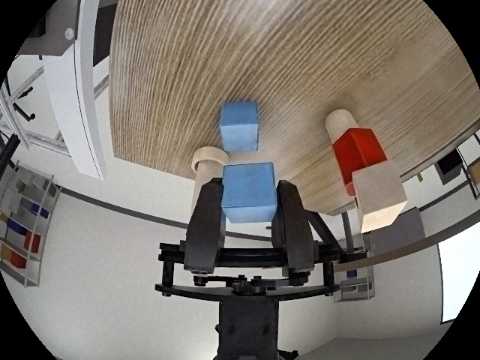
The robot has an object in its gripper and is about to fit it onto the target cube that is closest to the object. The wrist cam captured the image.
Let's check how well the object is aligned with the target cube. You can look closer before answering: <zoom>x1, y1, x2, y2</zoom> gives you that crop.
<zoom>170, 90, 310, 230</zoom>
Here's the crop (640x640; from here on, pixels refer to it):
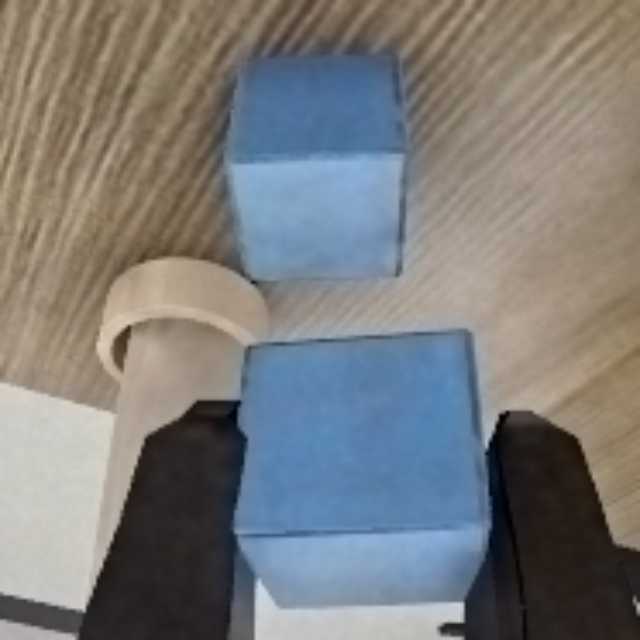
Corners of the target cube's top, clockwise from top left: (221, 157), (410, 153), (404, 281), (244, 284)
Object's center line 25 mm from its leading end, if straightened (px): (368, 561)
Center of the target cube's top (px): (320, 223)
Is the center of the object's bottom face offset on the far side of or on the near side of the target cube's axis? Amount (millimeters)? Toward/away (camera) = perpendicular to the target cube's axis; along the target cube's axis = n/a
0 mm
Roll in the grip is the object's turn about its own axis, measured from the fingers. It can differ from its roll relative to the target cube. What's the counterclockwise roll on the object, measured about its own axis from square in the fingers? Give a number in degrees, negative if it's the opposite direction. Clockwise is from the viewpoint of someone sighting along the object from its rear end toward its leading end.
7
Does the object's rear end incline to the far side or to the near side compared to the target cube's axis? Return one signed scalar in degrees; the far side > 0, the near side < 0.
1
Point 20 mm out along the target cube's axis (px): (317, 317)
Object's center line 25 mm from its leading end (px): (368, 561)
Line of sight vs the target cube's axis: 46°
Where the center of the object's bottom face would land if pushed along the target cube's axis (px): (364, 222)
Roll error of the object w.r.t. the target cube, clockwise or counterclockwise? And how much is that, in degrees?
Counterclockwise, 5°
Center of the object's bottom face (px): (367, 394)
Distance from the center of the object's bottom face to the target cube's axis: 7 mm
